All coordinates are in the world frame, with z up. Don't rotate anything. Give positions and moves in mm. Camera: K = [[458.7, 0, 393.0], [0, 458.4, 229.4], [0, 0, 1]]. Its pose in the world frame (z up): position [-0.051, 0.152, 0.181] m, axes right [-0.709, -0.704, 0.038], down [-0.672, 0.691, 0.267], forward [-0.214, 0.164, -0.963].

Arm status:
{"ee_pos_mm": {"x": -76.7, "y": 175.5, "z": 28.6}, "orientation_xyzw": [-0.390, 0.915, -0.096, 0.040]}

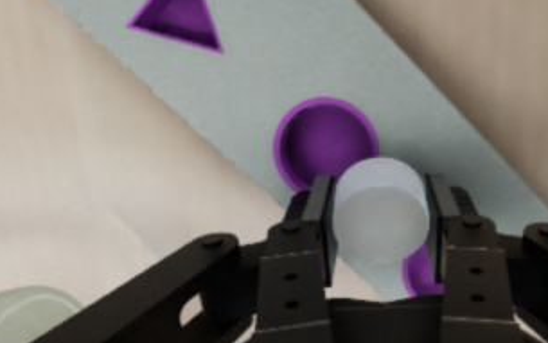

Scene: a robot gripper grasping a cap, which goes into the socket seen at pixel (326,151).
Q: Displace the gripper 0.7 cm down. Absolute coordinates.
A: {"x": -76.7, "y": 175.5, "z": 21.6}

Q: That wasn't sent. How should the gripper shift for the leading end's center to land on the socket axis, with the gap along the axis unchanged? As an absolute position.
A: {"x": -53.1, "y": 178.1, "z": 28.6}
